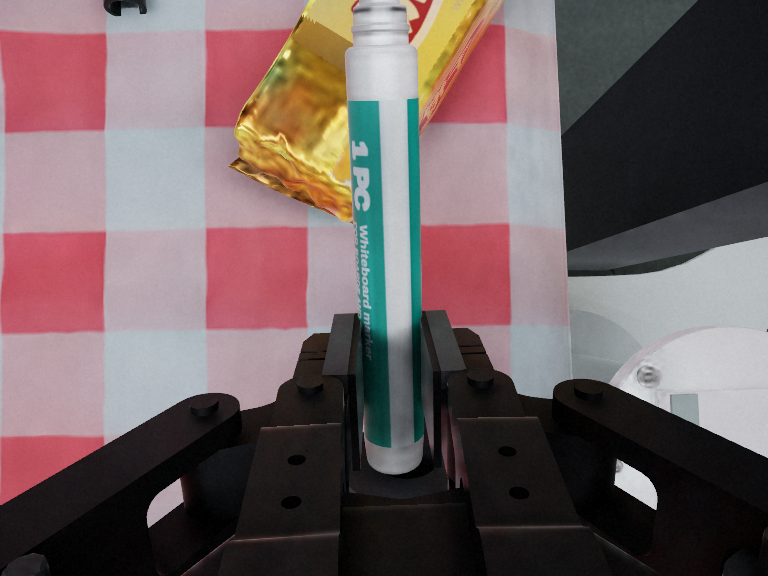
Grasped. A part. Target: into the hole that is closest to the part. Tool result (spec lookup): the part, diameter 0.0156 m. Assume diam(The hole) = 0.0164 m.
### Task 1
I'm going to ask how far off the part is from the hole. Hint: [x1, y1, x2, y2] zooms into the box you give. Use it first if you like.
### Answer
[240, 286, 530, 576]
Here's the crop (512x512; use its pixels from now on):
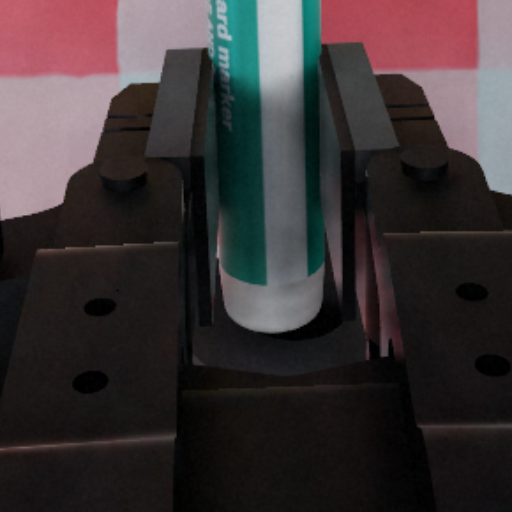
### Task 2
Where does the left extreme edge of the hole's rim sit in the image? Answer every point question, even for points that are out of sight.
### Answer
(240, 306)
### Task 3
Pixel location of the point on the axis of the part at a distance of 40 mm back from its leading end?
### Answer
(265, 58)
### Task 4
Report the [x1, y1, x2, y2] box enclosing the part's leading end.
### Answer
[224, 280, 321, 337]
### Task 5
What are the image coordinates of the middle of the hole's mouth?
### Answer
(294, 306)
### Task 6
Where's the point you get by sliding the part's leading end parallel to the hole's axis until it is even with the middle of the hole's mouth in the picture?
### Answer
(273, 320)
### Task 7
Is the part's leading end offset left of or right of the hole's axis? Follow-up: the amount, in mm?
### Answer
left, 3 mm
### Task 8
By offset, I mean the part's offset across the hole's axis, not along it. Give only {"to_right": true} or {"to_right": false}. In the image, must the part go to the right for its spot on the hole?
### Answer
{"to_right": true}
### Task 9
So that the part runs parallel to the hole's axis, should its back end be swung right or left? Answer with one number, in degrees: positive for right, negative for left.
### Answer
1
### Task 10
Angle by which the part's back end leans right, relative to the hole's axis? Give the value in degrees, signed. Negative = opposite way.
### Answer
-1
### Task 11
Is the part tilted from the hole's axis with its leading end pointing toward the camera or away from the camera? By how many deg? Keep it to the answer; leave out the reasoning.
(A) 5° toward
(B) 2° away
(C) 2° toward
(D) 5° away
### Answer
C
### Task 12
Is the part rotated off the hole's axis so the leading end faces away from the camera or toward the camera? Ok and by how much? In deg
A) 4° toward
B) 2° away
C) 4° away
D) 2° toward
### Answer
D
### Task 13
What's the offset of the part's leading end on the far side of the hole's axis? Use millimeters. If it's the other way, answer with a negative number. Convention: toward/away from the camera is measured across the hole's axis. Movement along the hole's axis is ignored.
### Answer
-3
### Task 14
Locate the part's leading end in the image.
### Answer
(273, 307)
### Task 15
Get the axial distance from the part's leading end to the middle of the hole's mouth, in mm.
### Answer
2 mm
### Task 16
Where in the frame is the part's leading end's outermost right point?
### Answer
(322, 306)
